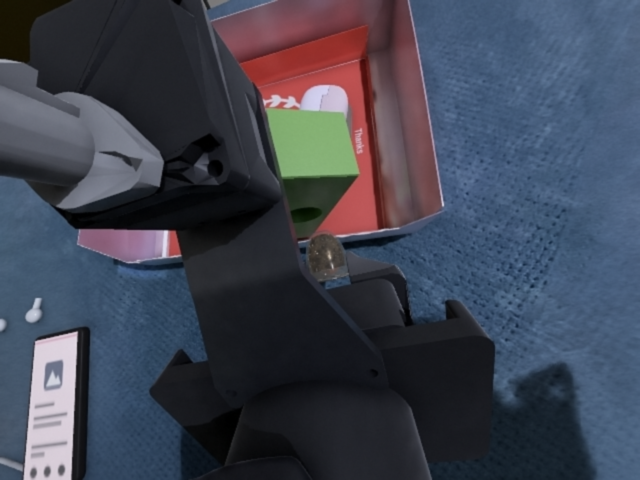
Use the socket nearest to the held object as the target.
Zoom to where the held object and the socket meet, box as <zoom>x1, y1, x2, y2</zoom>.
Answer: <zoom>250, 190, 370, 310</zoom>
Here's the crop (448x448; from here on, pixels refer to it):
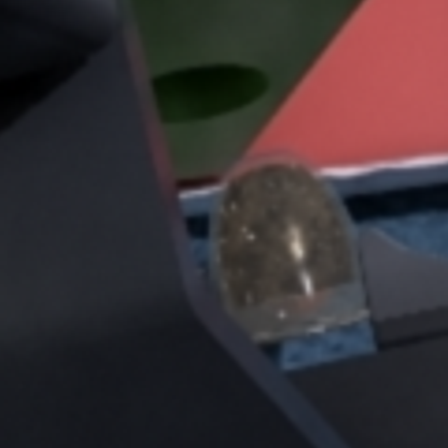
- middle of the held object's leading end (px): (262, 157)
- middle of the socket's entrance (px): (195, 96)
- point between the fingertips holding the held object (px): (294, 275)
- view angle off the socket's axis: 70.0°
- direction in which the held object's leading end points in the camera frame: [-0.22, -0.97, 0.12]
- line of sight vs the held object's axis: 81.0°
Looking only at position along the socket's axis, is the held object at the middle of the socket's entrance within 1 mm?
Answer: no
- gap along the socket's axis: 15 mm
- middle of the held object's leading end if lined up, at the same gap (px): (208, 168)
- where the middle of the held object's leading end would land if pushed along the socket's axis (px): (247, 85)
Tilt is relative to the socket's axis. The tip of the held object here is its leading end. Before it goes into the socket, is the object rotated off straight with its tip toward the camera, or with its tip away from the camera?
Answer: It's rotated with its tip toward the camera.
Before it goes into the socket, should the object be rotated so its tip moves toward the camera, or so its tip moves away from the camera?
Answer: It should be rotated so its tip moves away from the camera.
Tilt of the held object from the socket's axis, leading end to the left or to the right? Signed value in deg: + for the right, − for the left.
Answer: -1.6
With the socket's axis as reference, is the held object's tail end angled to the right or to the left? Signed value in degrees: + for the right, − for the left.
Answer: 1.6
